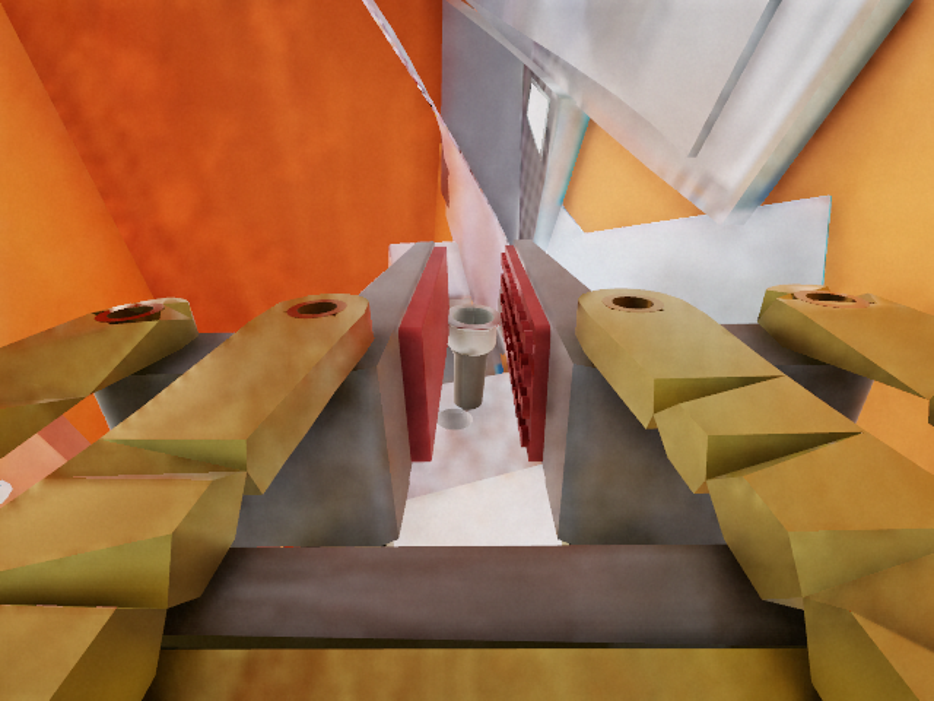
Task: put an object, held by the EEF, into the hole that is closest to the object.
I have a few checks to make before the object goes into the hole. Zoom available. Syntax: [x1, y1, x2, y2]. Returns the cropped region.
[390, 310, 550, 470]
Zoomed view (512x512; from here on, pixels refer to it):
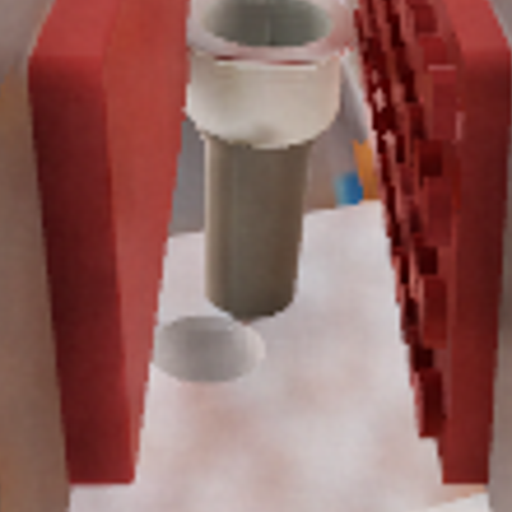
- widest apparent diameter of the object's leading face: 91 px
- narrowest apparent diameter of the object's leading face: 54 px
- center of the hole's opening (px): [206, 348]
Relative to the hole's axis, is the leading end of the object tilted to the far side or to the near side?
far side
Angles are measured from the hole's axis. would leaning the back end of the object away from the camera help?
yes
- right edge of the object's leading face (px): [295, 297]
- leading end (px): [249, 295]
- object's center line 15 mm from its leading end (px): [258, 152]
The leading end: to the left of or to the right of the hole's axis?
right
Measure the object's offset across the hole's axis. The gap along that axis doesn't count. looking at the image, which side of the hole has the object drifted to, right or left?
right
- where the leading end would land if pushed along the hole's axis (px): [248, 317]
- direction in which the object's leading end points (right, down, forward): [-0.05, 0.87, 0.49]
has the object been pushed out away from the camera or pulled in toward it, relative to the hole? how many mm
pushed out away from the camera, 5.0 mm
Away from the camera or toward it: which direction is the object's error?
Away from the camera.
